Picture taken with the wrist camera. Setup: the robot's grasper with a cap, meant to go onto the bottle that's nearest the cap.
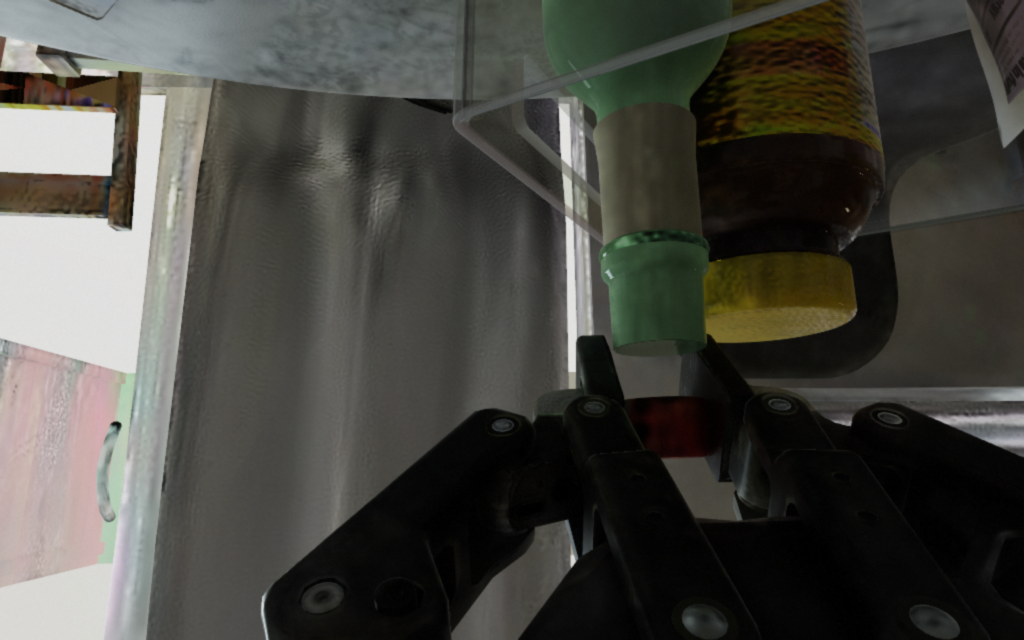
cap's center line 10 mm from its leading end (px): [657, 444]
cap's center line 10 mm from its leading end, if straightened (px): [656, 444]
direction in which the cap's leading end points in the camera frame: [-0.03, -0.97, 0.23]
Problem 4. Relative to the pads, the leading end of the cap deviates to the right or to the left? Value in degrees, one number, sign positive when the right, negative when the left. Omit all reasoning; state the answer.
-1
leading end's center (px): [654, 401]
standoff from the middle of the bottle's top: 12 mm
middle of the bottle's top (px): [659, 349]
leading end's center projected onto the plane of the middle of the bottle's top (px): [651, 353]
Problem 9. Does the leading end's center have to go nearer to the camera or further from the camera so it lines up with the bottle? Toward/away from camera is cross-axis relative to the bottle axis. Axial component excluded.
nearer
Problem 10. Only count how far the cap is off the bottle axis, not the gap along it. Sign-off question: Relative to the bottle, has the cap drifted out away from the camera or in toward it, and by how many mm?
Out away from the camera, 5 mm
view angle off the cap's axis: 84°
